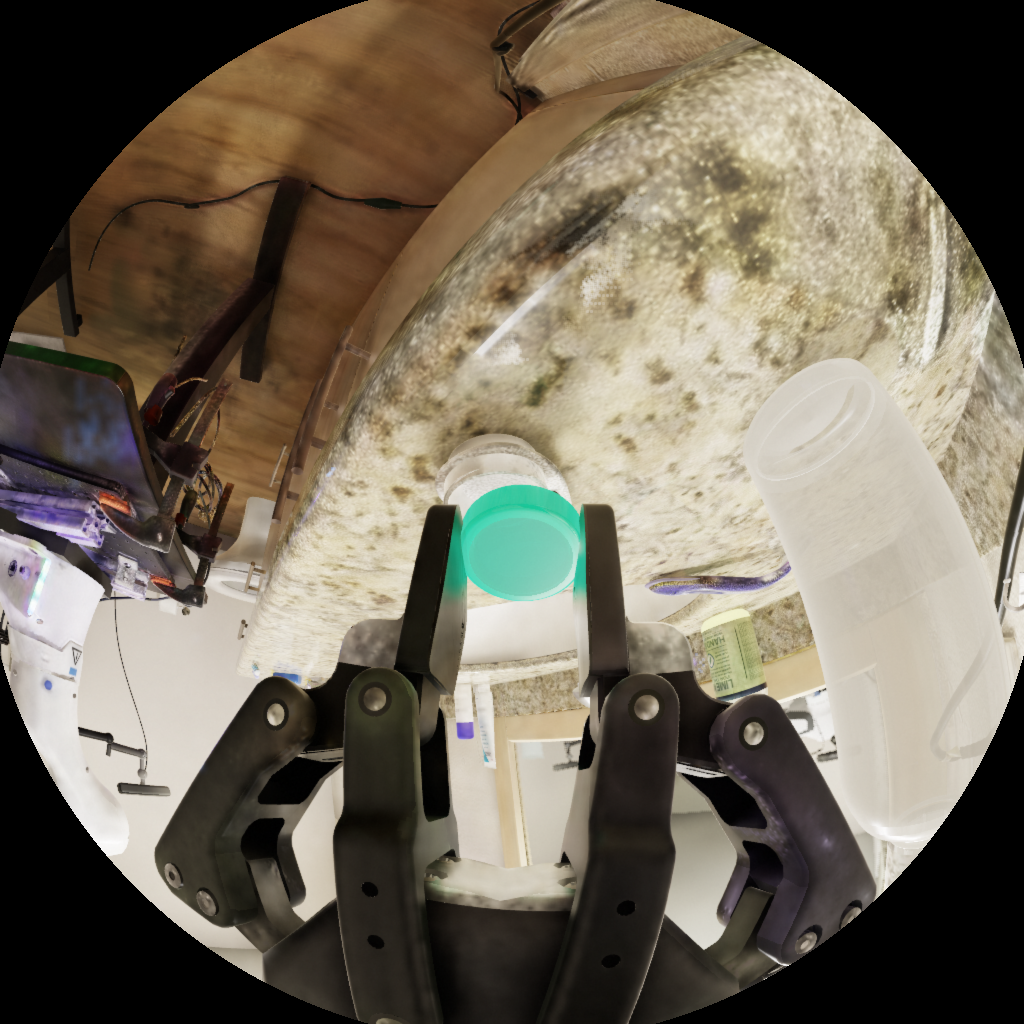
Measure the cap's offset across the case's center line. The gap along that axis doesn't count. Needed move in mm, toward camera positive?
1.1 mm
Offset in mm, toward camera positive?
-1.1 mm
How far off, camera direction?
1.1 mm too far from the camera.
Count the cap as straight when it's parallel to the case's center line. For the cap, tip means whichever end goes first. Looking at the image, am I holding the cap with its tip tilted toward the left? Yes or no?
No
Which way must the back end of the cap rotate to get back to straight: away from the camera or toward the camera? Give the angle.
Away from the camera, 26°
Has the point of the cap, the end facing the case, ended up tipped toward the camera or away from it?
Away from it
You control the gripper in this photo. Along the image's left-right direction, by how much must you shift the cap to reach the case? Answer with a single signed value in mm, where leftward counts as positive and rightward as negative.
+5.6 mm
